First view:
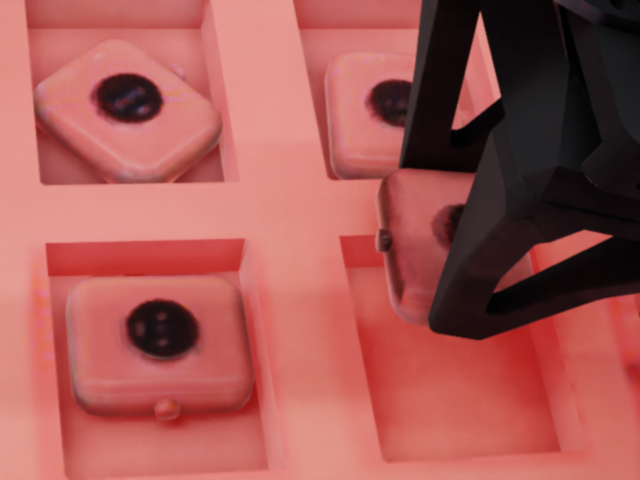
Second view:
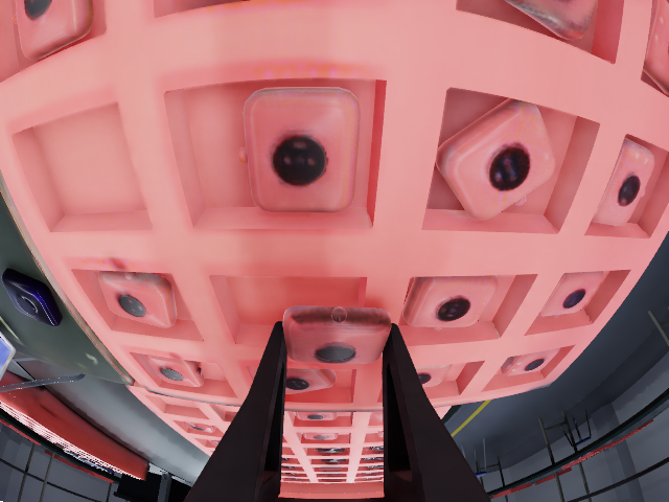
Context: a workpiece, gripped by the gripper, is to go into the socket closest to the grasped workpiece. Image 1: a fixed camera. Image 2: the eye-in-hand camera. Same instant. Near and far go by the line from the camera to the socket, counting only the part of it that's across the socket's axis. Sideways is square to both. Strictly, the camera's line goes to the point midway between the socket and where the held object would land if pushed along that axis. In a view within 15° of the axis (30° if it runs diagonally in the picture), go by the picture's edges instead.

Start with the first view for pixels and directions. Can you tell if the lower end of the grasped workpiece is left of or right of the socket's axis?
left
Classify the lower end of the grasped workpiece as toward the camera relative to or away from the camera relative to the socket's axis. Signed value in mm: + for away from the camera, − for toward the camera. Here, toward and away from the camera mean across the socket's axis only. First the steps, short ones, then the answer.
The first view: leading end at (450, 257), socket at (459, 340)
The second view: leading end at (335, 329), socket at (291, 316)
Let g be the gap along the axis, d the offset away from the first view's camera, and s the offset to the right in the first view
s ≈ -9.5 mm
In the first view it looks 16.9 mm out along the axis: 0.59 g + 0.81 d + 0.02 s = 16.9
In the second view it looks 18.6 mm across the axis (right is positive): 0.93 d - 0.38 s = 18.6
Solving: g = 6.8 mm, d = 16.1 mm
Answer: 16.1
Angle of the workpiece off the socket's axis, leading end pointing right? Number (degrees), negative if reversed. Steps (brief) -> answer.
Leading end at (450, 257)
10 mm back along its center line: (464, 233)
If it were straight, that would be at (460, 232)
The difference has a component of 3.2 px right
At about 4.35 px/mm, that's 3.2 / 4.35 = 0.7 mm
Its rear end leans asin(0.7 / 10) = 4° that way, so its leading end points left
Answer: -4
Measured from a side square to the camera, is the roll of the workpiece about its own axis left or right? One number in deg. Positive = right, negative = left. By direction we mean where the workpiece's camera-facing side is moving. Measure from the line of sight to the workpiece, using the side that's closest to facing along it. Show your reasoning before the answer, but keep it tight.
Across its leading end, its midline runs from (380, 253) to (518, 261)
Square to the camera, that would run from (386, 222) to (515, 293)
So it's rolled about 32° right
Answer: 32
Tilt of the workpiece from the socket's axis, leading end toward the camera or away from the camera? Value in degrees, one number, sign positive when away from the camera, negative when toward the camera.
-2
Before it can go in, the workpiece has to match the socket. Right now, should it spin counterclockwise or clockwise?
counterclockwise
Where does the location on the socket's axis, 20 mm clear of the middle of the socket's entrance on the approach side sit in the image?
(481, 292)
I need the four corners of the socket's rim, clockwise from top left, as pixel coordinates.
(337, 234), (529, 230), (588, 452), (382, 463)
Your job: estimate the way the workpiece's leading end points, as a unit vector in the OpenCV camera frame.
[-0.25, 0.57, 0.78]
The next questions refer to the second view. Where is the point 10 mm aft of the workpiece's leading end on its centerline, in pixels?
(335, 350)
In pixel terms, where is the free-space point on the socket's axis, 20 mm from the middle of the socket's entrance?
(287, 356)
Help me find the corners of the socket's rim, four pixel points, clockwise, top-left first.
(208, 274), (369, 275), (359, 347), (233, 344)
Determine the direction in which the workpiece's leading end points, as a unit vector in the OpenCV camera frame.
[0.00, -0.70, 0.72]
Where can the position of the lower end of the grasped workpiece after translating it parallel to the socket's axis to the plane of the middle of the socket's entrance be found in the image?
(335, 316)
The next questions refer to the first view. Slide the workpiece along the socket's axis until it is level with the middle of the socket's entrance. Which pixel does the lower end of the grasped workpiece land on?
(444, 273)
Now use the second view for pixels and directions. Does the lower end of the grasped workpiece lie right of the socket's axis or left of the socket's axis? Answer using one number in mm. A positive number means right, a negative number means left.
18.8
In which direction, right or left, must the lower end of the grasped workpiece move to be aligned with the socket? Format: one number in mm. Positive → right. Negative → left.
-18.8
